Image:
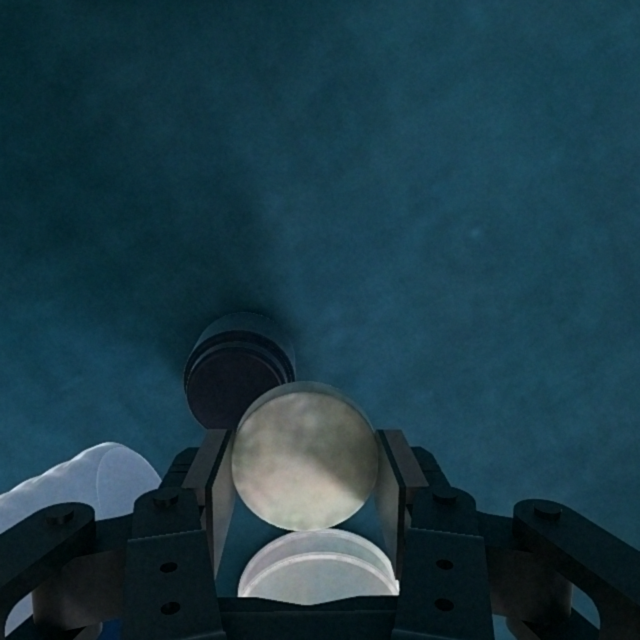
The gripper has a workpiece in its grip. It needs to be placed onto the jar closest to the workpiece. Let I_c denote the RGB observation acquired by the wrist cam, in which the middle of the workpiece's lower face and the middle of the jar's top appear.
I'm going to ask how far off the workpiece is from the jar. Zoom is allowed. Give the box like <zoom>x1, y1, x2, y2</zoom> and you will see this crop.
<zoom>130, 270, 470, 610</zoom>
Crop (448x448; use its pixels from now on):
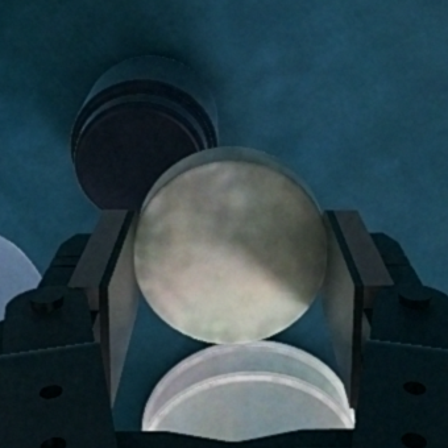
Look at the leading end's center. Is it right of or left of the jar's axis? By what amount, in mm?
23.0 mm right
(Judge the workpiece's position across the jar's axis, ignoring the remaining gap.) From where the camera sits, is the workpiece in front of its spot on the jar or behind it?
in front
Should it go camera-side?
No.
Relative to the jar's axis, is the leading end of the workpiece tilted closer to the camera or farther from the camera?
farther
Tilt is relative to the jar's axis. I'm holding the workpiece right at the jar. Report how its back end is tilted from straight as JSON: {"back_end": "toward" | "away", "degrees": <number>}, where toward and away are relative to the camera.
{"back_end": "toward", "degrees": 7}
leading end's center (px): (230, 234)
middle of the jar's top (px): (140, 166)
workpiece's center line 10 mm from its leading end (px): (231, 254)
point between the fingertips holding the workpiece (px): (230, 264)
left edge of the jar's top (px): (72, 159)
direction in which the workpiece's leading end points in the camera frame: [-0.03, -0.18, 0.98]
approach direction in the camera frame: [-0.04, -0.31, 0.95]
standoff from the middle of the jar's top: 34.6 mm
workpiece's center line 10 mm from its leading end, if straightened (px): (231, 260)
